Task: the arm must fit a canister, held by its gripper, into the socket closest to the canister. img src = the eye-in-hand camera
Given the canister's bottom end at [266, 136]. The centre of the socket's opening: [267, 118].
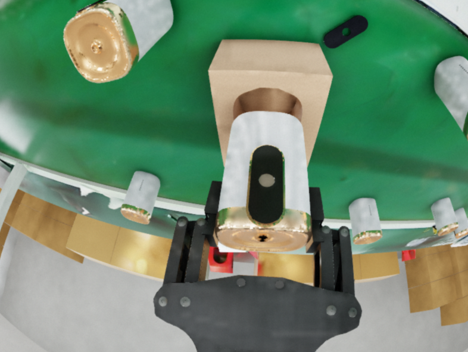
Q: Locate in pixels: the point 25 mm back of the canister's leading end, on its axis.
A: [265, 165]
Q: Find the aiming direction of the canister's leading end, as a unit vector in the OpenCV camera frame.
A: [0.06, -0.79, 0.61]
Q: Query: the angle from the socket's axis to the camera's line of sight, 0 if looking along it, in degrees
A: 42
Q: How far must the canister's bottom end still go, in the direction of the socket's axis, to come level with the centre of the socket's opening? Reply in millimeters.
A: 18 mm
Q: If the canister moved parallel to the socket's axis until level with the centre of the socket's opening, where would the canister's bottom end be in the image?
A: [267, 118]
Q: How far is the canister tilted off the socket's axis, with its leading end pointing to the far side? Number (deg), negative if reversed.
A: -2
